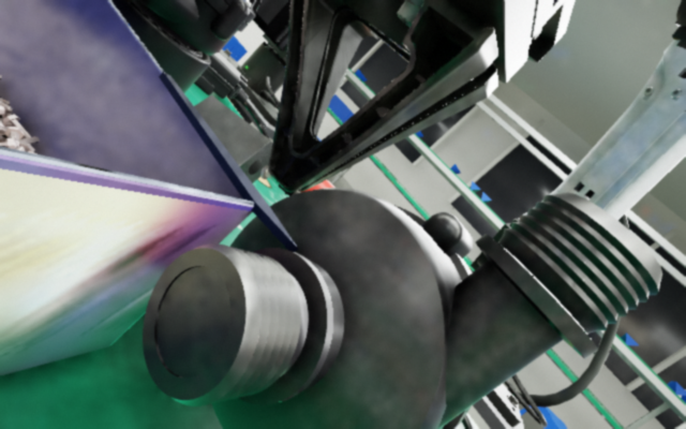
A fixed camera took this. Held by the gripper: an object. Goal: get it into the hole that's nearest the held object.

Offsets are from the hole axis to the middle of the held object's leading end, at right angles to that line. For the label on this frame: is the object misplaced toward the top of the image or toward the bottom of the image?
Top
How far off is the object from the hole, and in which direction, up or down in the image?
1 mm up
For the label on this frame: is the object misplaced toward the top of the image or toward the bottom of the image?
Top
